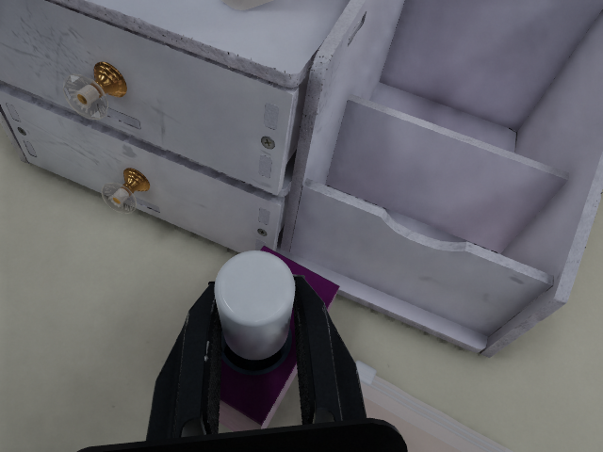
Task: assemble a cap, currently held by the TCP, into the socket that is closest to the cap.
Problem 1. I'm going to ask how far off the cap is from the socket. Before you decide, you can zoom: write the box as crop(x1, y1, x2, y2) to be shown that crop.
crop(160, 220, 350, 410)
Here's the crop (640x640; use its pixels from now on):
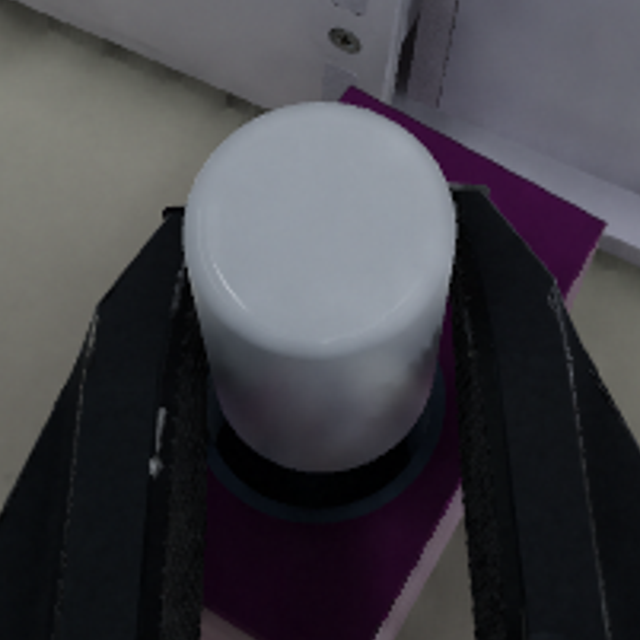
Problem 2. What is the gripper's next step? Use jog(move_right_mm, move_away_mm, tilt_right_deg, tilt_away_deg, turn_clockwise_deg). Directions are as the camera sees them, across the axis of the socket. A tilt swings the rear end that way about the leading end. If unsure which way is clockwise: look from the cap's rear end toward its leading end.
jog(-0.2, -1.0, 2, 7, 0)
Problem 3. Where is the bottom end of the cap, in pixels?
[324, 360]
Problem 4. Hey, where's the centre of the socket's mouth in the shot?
[319, 395]
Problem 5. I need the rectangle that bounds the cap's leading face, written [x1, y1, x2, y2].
[213, 256, 434, 472]
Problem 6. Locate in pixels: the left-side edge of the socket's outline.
[206, 385]
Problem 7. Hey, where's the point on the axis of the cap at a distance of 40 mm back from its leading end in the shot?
[320, 228]
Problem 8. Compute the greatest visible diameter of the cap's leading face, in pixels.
223 px
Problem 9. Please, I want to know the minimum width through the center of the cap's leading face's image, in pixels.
215 px
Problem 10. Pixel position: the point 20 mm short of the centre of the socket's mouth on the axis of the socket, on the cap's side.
[327, 320]
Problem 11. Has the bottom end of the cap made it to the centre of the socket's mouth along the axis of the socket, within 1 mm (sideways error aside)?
no
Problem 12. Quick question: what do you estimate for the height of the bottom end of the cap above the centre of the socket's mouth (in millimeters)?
7.5 mm
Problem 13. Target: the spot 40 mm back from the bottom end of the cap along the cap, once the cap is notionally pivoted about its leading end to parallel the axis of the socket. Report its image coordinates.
[345, 176]
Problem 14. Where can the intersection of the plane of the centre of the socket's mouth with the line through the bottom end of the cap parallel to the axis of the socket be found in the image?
[321, 386]
